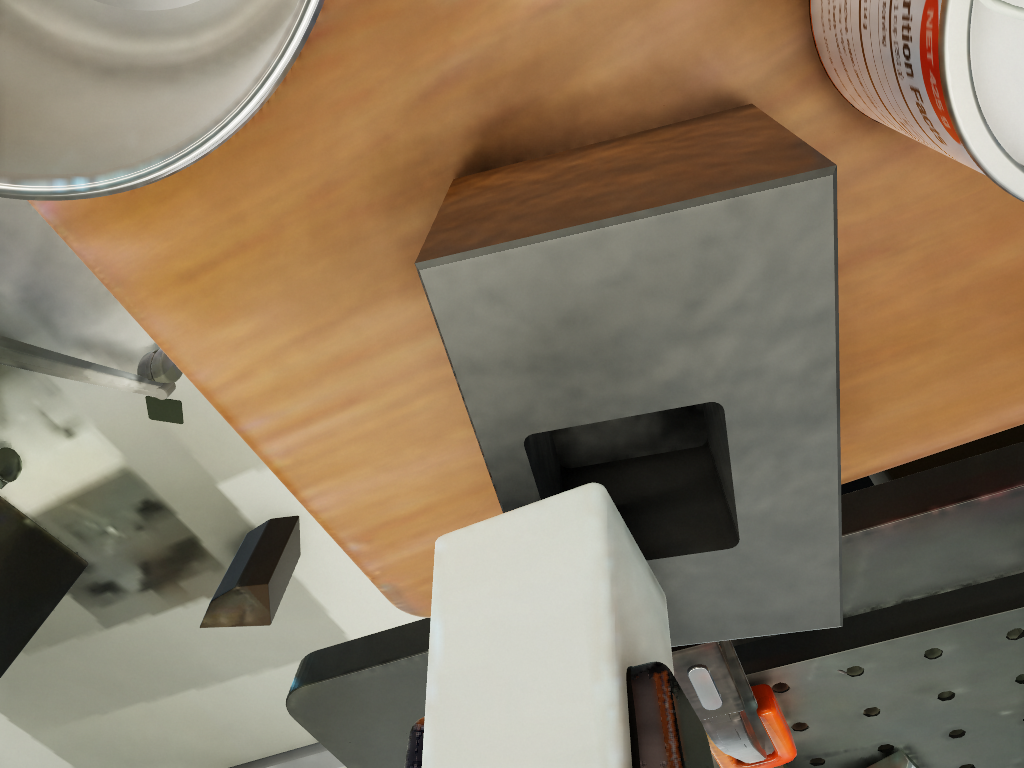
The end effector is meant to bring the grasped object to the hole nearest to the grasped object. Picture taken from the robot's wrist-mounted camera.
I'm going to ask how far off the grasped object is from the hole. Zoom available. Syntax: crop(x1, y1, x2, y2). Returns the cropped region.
crop(260, 168, 860, 768)
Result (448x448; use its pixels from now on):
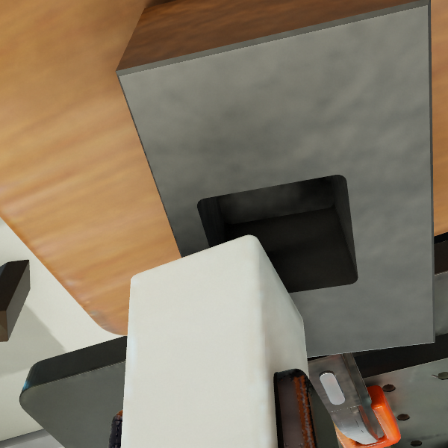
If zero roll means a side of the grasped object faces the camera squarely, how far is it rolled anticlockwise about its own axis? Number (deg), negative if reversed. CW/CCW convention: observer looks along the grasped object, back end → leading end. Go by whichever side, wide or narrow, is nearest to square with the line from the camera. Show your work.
Across its leading end, its midline runs from (160, 316) to (281, 277)
Square to the camera, that would run from (152, 298) to (285, 297)
So it's rolled about 24° anticlockwise
Answer: 24
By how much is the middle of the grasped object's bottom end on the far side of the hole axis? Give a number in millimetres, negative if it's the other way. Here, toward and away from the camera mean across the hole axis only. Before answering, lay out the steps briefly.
Leading end at (218, 297), hole at (280, 243)
Gap along the axis ≈ 9.1 mm
Pushed straight in, it lands at (218, 273)
Its miss has a component of 27.0 px further from the camera
Scale that way ≈ 2.71 px/mm
Offset = 27.0 / 2.71 = 10.0 mm
Answer: 10.0
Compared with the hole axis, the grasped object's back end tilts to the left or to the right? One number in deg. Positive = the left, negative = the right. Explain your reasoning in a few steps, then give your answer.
Leading end at (218, 297)
30 mm back along its center line: (221, 403)
If it were straight, that would be at (218, 402)
The difference has a component of 2.8 px to the right
At about 4.59 px/mm, that's 2.8 / 4.59 = 0.6 mm
Its back end leans asin(0.6 / 30) = 1° that way, so its leading end points to the left
Answer: -1
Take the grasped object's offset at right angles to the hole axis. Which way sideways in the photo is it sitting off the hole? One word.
left
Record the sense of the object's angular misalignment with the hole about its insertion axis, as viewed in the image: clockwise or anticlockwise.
anticlockwise
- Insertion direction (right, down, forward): [0.05, -0.53, 0.85]
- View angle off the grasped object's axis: 47°
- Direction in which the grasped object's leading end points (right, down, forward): [0.03, -0.54, 0.84]
